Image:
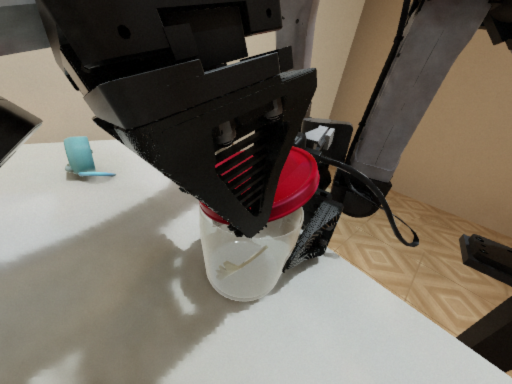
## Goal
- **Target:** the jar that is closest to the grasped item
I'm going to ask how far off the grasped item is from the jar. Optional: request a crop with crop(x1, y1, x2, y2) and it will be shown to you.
crop(160, 120, 380, 340)
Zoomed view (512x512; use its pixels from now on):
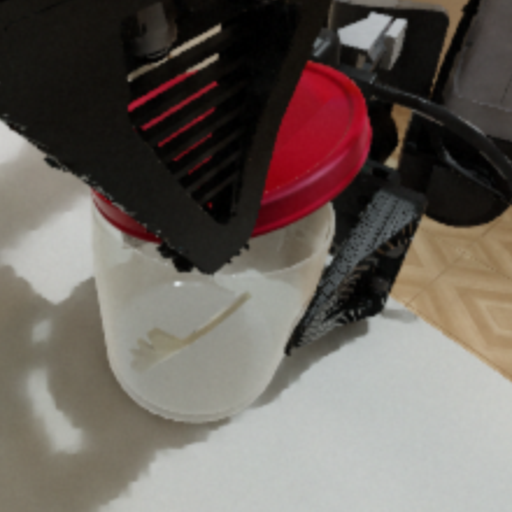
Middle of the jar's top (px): [216, 191]
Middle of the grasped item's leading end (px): [225, 143]
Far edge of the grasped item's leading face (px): [229, 82]
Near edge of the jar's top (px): [203, 275]
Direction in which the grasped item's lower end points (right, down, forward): [0.22, 0.78, 0.58]
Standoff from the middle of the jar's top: 2.10 cm
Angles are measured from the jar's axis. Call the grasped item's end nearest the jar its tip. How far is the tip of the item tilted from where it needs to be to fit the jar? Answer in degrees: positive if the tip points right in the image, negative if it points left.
+20°
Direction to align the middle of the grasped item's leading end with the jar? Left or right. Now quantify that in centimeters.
Left, 0.04 cm
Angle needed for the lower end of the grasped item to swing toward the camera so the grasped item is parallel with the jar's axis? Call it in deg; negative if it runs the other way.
9
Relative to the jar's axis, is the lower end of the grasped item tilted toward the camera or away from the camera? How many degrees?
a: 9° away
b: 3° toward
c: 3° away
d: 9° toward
a
